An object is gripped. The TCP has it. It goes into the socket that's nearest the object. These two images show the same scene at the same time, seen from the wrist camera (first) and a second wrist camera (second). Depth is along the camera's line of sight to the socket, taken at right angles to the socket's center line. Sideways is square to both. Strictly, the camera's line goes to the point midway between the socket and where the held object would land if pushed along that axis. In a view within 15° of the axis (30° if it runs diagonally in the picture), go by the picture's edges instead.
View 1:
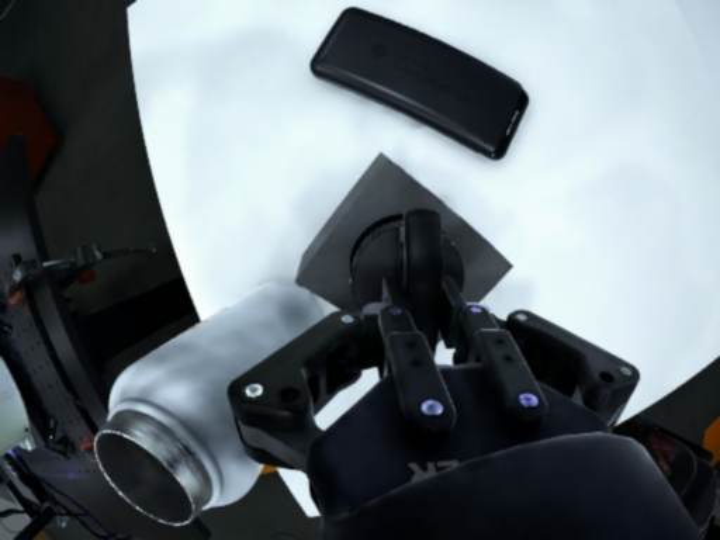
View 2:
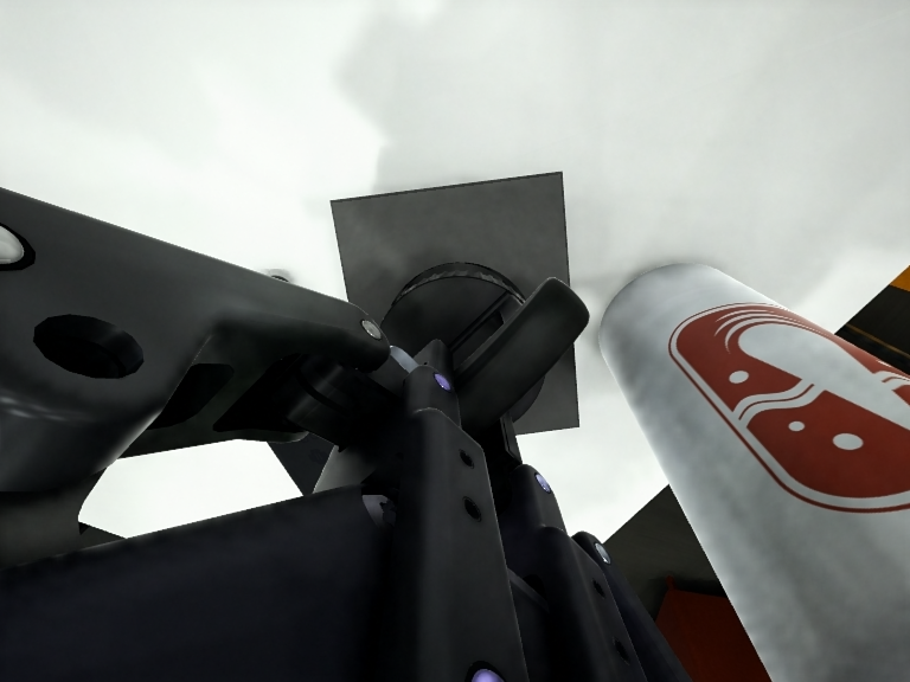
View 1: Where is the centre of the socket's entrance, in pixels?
(402, 264)
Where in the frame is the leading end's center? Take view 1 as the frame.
(404, 270)
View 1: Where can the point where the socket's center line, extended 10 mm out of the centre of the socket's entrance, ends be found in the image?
(404, 271)
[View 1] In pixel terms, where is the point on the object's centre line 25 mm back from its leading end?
(410, 284)
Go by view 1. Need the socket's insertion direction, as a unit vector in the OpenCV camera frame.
[-0.04, -0.44, 0.90]
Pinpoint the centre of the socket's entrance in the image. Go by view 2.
(460, 339)
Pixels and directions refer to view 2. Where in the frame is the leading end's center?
(461, 346)
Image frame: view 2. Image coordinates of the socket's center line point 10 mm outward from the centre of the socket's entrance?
(461, 344)
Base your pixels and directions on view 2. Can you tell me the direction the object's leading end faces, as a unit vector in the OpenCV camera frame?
[0.05, -0.30, 0.95]
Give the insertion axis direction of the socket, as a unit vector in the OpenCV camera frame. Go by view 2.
[-0.03, -0.19, 0.98]
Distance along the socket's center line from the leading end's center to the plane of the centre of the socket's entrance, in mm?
10.5 mm
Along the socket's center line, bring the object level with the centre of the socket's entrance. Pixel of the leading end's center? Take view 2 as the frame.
(460, 341)
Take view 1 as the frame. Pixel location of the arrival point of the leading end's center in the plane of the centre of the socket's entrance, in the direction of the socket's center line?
(401, 264)
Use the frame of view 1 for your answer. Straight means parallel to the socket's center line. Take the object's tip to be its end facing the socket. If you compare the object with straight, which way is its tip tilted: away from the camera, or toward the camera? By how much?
Away from the camera, 8 degrees
